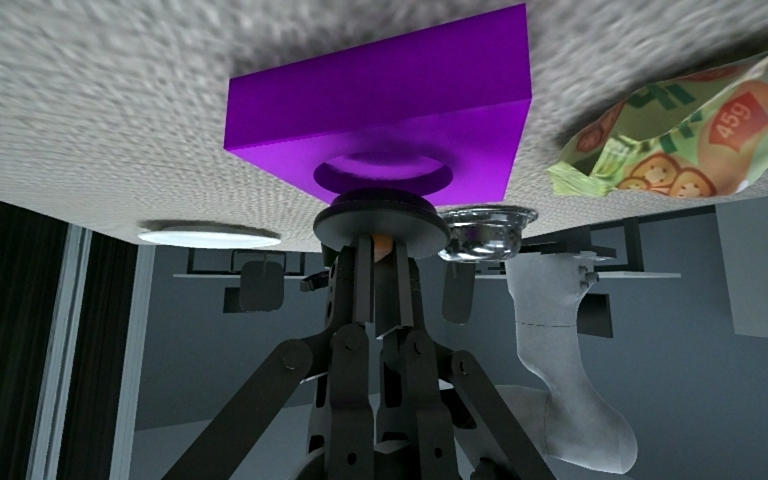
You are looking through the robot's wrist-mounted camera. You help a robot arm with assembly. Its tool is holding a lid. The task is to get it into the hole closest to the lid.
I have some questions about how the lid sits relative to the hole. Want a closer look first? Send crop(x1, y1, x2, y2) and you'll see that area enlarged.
crop(220, 40, 520, 340)
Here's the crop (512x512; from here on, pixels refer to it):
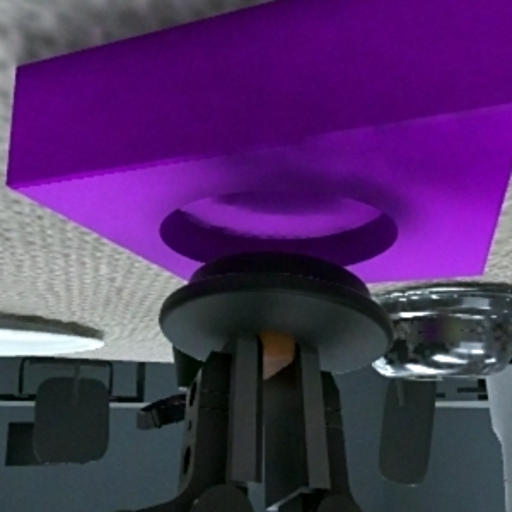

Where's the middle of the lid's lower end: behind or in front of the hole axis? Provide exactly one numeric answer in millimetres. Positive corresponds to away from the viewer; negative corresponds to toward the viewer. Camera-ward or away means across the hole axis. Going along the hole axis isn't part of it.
0.8

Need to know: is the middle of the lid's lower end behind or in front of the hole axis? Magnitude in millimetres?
Behind, 0.8 mm

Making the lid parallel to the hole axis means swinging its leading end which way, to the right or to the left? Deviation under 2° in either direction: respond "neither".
Left

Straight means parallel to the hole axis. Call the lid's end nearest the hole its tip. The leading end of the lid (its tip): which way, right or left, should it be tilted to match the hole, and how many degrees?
Left, 4°

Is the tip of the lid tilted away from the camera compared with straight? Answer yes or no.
yes

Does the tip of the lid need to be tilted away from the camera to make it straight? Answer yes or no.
no
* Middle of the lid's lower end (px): (279, 298)
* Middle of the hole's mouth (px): (278, 241)
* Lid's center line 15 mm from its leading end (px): (274, 351)
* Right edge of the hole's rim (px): (394, 242)
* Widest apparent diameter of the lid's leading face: 183 px
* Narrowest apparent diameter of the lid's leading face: 81 px
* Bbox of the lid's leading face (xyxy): [188, 250, 370, 332]
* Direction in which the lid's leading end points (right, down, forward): [0.07, -0.93, 0.36]
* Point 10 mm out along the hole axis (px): (278, 277)
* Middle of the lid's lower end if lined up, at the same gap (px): (278, 297)
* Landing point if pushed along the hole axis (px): (279, 242)
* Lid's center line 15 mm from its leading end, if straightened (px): (278, 354)
